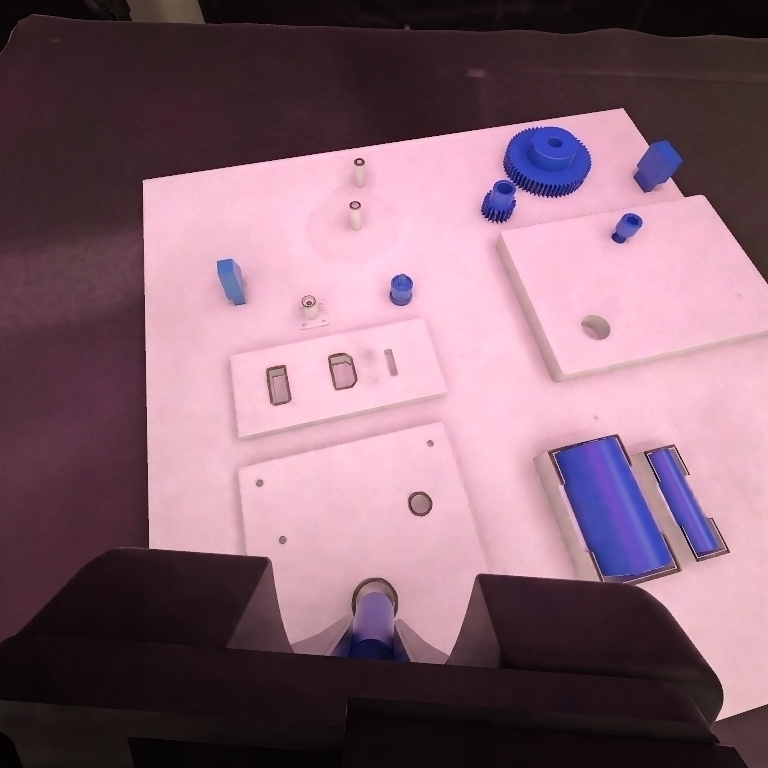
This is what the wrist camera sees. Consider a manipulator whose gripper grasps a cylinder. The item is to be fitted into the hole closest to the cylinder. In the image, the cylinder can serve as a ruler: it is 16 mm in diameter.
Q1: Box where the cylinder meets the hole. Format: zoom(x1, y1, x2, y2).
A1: zoom(320, 550, 450, 680)
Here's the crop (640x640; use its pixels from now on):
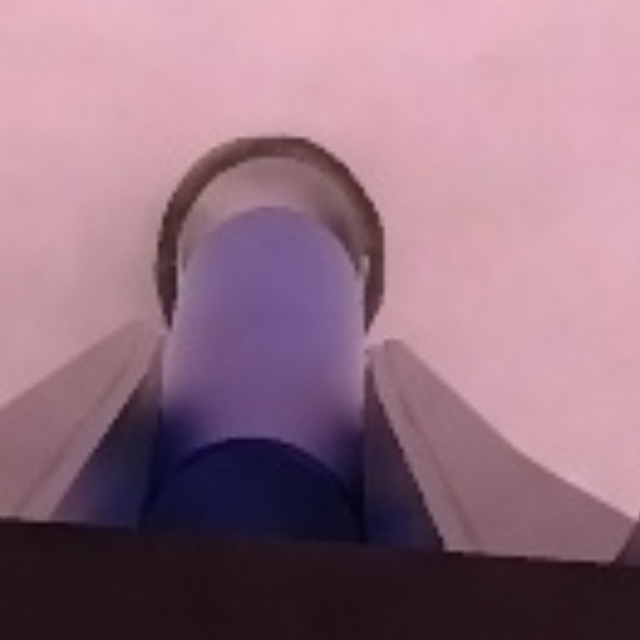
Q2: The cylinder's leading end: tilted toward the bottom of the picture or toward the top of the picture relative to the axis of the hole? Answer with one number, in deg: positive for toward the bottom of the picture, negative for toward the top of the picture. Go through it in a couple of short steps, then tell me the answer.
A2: Leading end at [270, 304]
30 mm back along its center line: [259, 452]
If it were straight, that would be at [268, 370]
The difference has a component of 83.2 px toward the bottom of the picture
At about 16.07 px/mm, that's 83.2 / 16.07 = 5.2 mm
Its rear end leans asin(5.2 / 30) = 10° that way, so its leading end points toward the top of the picture
=> -10
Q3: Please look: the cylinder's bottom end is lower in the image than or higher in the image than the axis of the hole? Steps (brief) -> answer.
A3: Leading end at [270, 304], hole at [271, 263]
Gap along the axis ≈ 12.6 mm
Pushed straight in, it lands at [270, 283]
Its miss has a component of 20.1 px toward the bottom of the picture
Scale that way ≈ 12.2 px/mm
Offset = 20.1 / 12.2 = 1.6 mm
=> Lower
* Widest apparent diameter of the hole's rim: 216 px
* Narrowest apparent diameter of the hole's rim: 188 px
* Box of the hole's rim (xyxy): [177, 157, 365, 372]
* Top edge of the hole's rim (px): [272, 156]
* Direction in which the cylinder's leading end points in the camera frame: [0.00, 0.21, 0.98]
